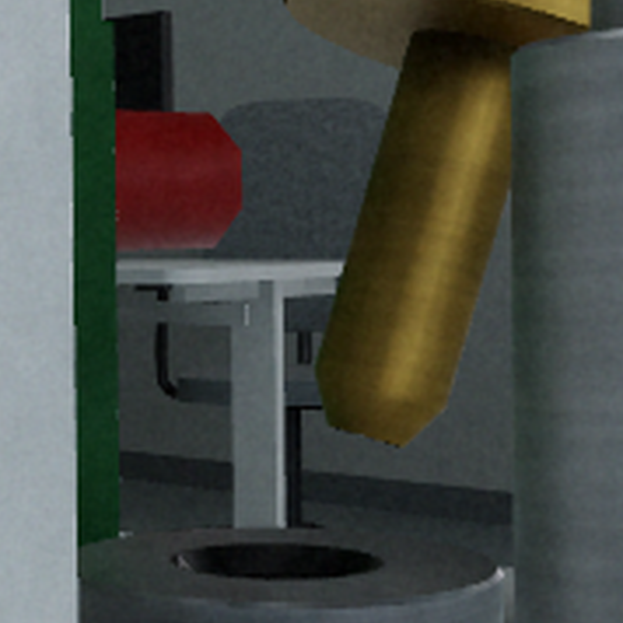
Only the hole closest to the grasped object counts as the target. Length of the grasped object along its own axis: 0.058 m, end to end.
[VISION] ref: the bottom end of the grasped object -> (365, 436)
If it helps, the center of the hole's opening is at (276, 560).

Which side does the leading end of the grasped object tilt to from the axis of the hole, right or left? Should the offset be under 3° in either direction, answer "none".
left
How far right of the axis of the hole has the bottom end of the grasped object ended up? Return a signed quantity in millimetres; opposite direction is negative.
5
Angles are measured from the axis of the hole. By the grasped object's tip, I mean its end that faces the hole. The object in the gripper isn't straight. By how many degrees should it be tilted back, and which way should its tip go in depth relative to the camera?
7°, tip away from the camera
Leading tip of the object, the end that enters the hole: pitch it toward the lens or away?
Away
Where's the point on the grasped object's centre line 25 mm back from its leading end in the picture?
(482, 34)
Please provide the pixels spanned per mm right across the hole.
17.0
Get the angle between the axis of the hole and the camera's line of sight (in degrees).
80°
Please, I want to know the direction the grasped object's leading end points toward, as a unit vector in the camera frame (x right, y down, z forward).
[-0.28, 0.96, -0.02]
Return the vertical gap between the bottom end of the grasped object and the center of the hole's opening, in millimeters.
7 mm
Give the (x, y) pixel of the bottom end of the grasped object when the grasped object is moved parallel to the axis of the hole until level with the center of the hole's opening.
(366, 560)
